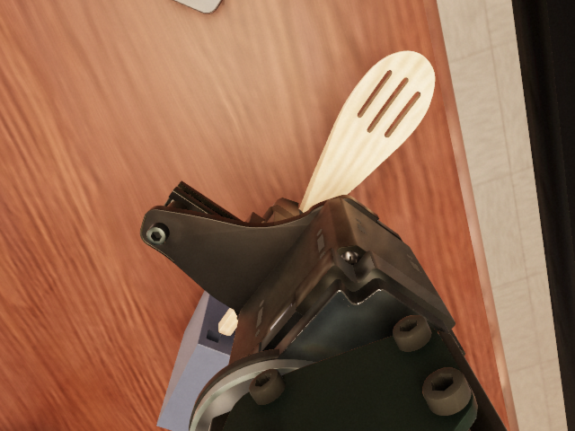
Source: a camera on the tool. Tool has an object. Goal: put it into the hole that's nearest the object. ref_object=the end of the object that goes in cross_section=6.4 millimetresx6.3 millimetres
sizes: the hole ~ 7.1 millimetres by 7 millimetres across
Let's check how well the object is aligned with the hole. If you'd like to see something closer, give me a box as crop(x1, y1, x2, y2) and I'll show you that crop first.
crop(170, 270, 270, 370)
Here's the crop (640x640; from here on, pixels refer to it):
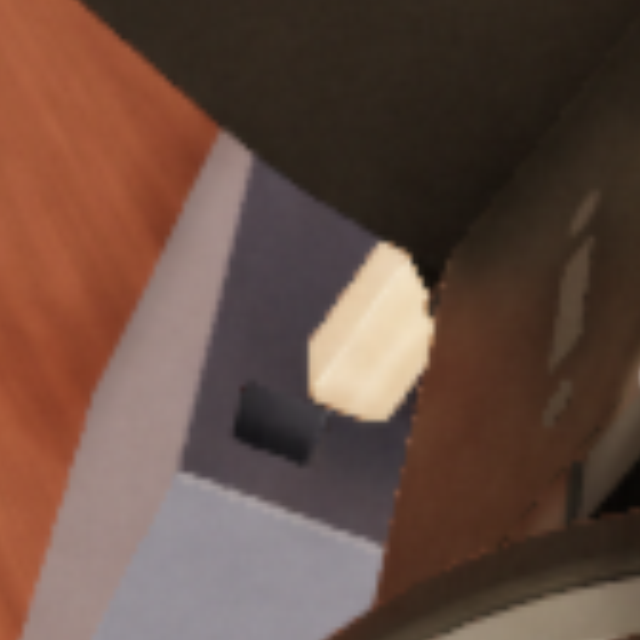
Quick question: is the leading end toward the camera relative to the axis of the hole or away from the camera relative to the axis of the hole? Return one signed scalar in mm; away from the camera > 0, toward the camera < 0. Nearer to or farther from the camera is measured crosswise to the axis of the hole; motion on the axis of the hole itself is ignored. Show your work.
Leading end at [343, 387], hole at [282, 425]
Gap along the axis ≈ 3.1 mm
Pushed straight in, it lands at [326, 420]
Its miss has a component of 24.9 px away from the camera
Scale that way ≈ 8.18 px/mm
Offset = 24.9 / 8.18 = 3.0 mm
=> 3.0
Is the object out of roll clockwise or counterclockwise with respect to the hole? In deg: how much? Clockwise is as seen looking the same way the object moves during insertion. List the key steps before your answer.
Across its leading end, its midline runs from [305, 372] to [380, 402]
Matched to the hole, that would run from [306, 368] to [379, 406]
So it's rolled about 8° counterclockwise
=> counterclockwise, 8°
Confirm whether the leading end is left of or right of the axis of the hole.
right
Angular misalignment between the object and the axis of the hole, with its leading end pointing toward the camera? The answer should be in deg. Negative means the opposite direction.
-1
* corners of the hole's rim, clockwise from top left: [244, 379], [331, 412], [322, 472], [231, 438]
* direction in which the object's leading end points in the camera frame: [-0.55, 0.78, 0.30]
